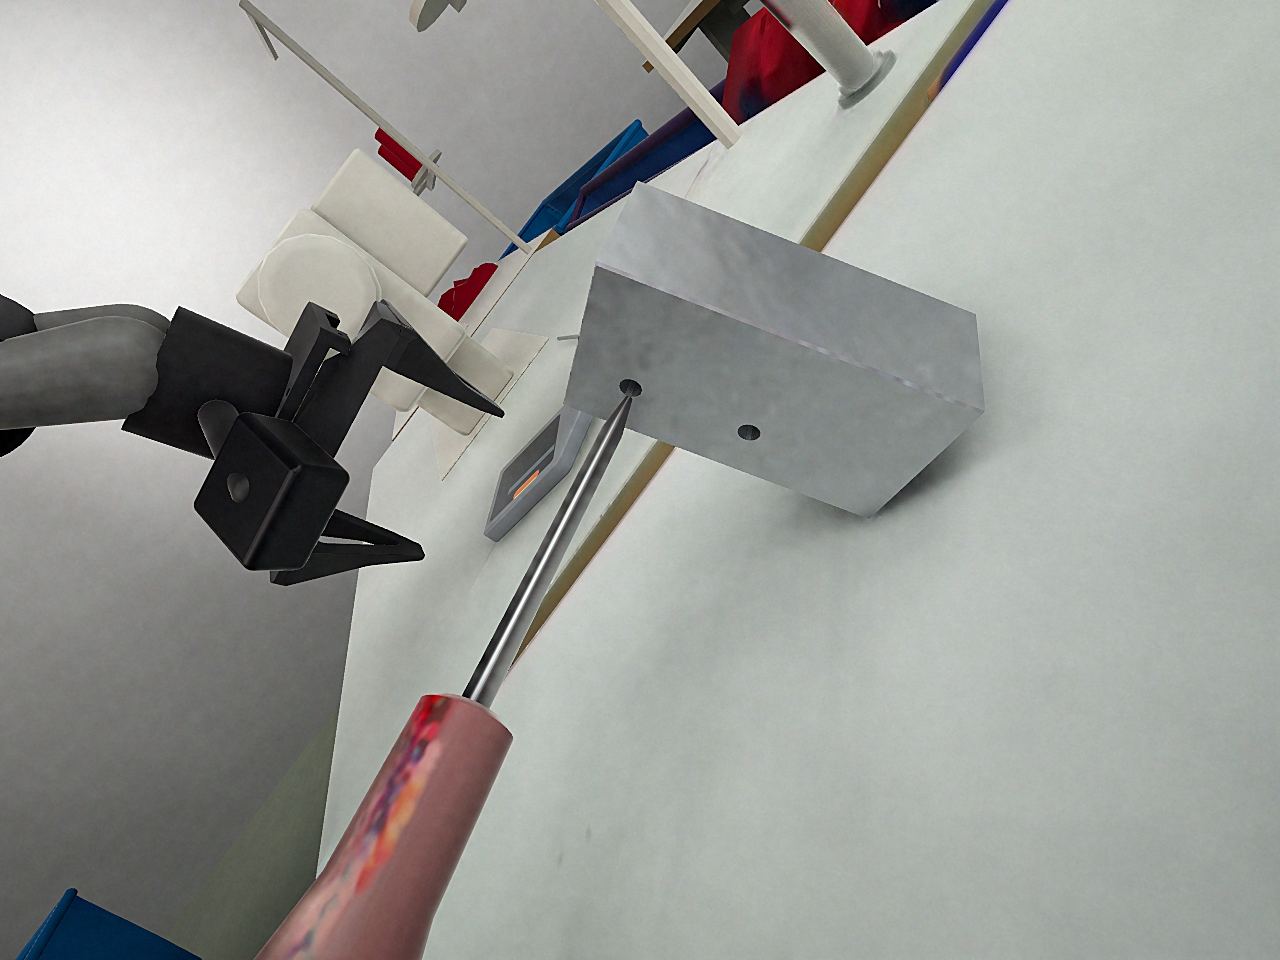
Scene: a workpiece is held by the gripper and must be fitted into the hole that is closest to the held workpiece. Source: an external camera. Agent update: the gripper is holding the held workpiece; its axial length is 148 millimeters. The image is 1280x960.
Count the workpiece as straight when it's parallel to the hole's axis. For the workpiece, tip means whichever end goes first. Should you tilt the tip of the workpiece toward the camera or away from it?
toward
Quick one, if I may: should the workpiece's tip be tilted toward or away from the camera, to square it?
Toward
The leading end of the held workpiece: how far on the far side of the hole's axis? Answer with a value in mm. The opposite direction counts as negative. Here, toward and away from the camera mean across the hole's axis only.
+0.4
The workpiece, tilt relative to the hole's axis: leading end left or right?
right
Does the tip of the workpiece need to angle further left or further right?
Further left
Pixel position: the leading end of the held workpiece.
(628, 399)
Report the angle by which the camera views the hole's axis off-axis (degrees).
46°
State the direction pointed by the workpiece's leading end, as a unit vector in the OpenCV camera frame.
[0.31, -0.71, 0.63]
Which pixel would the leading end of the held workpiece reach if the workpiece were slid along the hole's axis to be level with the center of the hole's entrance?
(632, 389)
